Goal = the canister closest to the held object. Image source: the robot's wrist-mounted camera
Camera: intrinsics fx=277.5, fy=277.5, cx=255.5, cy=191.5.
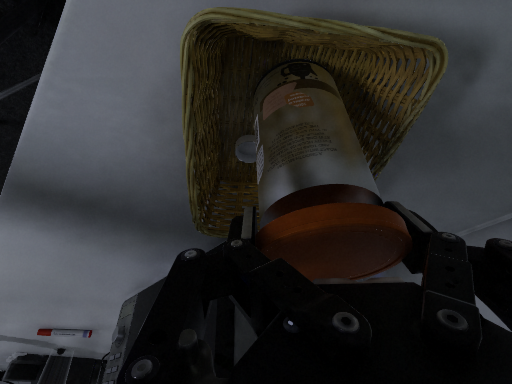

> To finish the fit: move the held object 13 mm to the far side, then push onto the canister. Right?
Not yet. Tilt the held object's back end 3° to the near side, pivoting on its leading end. Then make that move, and guide it straight on.
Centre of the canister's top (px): [320, 223]
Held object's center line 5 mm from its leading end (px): [327, 252]
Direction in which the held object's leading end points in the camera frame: [-0.03, -0.81, 0.59]
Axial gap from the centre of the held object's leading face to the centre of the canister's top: 20 mm
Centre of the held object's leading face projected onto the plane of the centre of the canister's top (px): [319, 211]
